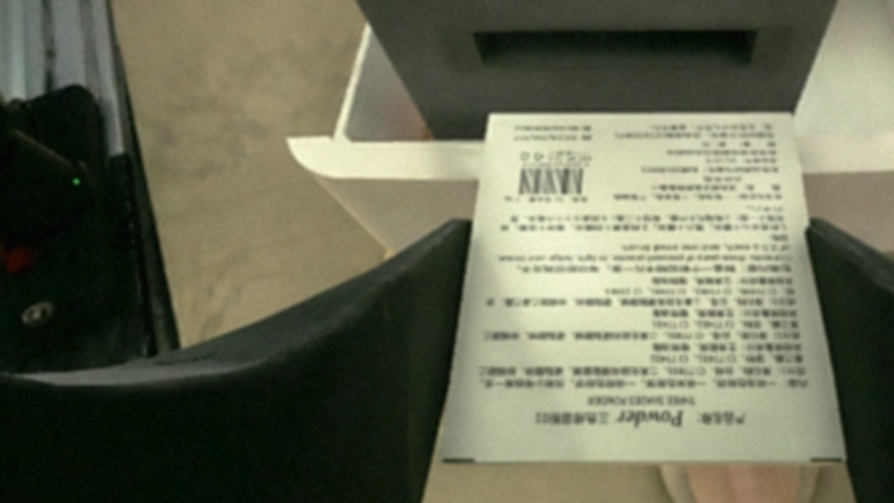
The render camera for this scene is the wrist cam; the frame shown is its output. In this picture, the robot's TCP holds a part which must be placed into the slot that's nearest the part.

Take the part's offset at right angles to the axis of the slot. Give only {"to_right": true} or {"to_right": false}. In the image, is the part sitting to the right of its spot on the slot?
{"to_right": true}
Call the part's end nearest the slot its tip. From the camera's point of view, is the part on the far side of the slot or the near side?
The far side
